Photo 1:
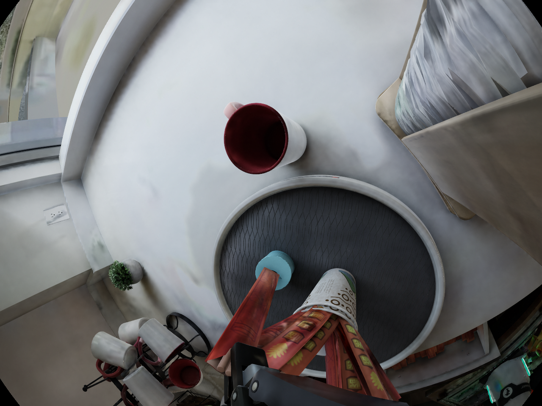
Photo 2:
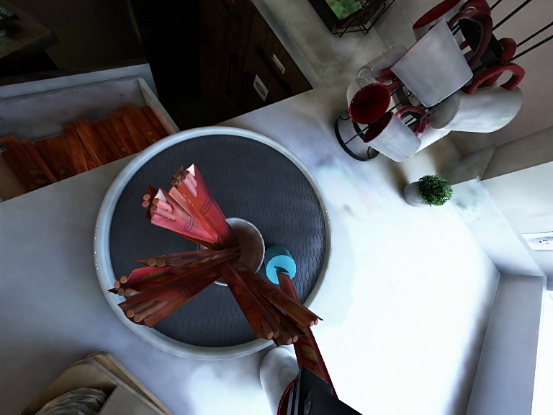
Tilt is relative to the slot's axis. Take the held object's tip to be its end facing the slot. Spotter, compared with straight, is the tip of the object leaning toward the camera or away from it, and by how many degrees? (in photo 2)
Away from the camera, 5°
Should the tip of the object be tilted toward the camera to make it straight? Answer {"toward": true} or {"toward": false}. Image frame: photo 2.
{"toward": true}
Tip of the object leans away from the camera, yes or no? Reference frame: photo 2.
Yes
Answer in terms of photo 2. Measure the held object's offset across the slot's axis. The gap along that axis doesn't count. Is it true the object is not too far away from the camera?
No
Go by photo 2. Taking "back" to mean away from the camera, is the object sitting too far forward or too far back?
too far back
